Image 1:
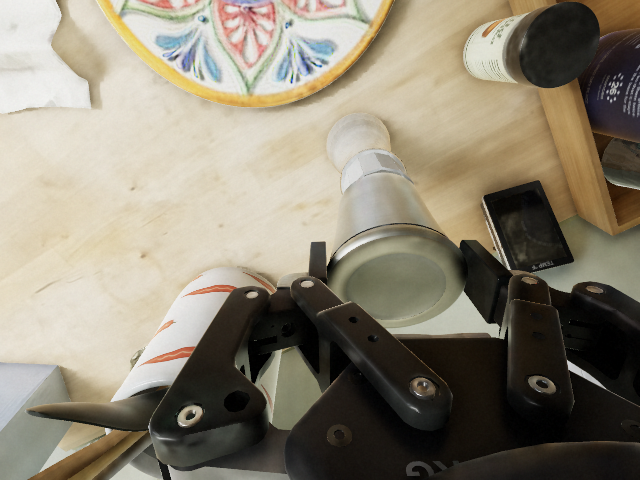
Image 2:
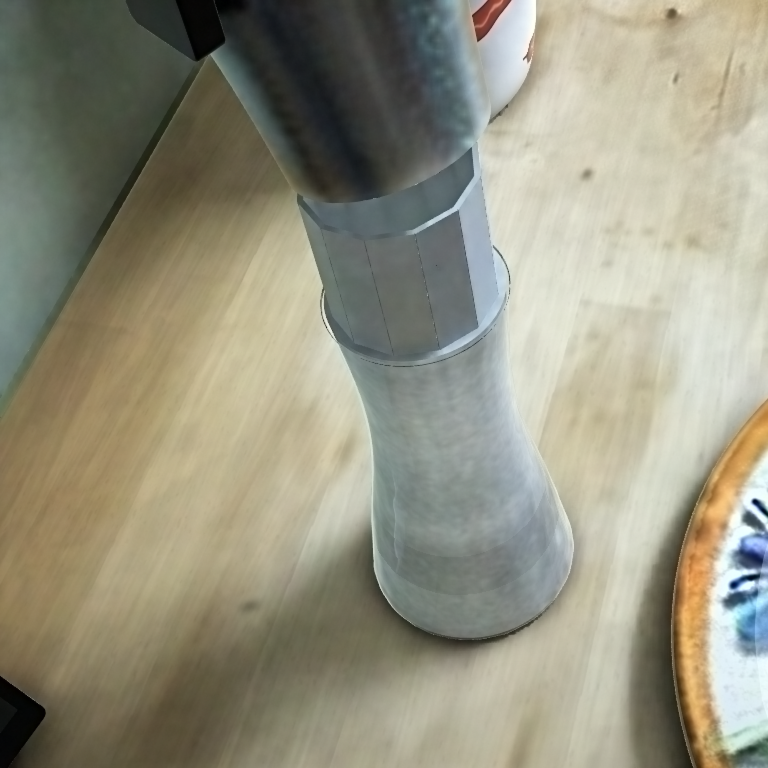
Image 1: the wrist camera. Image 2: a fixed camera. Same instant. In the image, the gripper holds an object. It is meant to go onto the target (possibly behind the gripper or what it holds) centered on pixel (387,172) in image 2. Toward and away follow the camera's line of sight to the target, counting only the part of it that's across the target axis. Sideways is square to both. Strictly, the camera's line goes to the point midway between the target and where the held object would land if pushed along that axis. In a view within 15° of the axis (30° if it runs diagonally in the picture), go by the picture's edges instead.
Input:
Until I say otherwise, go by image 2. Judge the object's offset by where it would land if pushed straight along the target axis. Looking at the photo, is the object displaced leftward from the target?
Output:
No
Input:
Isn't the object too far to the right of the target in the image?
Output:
Yes
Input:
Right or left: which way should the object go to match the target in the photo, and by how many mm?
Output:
Left, 1.6 mm
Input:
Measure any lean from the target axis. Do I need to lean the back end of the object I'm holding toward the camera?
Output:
Yes.
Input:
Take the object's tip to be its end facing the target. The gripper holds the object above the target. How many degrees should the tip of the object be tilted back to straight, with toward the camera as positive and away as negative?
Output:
-12°
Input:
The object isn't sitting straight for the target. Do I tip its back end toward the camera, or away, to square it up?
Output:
Toward
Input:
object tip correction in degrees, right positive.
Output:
-8
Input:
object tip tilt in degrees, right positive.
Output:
8
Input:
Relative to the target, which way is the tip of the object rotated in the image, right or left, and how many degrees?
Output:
Right, 8 degrees
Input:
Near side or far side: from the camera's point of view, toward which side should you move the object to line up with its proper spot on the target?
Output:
Near side
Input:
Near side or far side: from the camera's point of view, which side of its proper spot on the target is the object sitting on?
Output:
Far side
